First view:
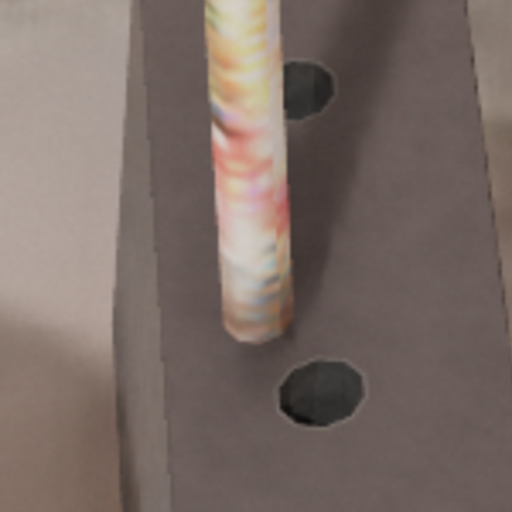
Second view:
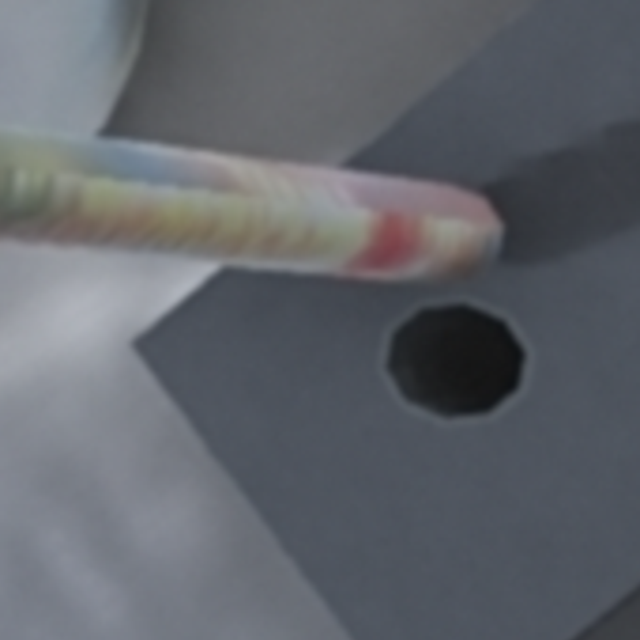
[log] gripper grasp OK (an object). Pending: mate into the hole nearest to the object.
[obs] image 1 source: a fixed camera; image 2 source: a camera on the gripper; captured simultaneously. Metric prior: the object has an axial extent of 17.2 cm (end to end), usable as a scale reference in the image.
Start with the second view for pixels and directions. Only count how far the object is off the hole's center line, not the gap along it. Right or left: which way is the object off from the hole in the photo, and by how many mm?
Right, 1 mm

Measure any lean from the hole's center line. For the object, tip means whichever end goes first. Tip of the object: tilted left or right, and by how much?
Right by 6.7°

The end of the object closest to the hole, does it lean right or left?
It leans right.

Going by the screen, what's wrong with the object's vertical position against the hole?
It's high

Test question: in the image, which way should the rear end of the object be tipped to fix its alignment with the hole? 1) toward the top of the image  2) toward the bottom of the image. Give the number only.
2

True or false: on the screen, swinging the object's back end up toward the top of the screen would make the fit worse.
True
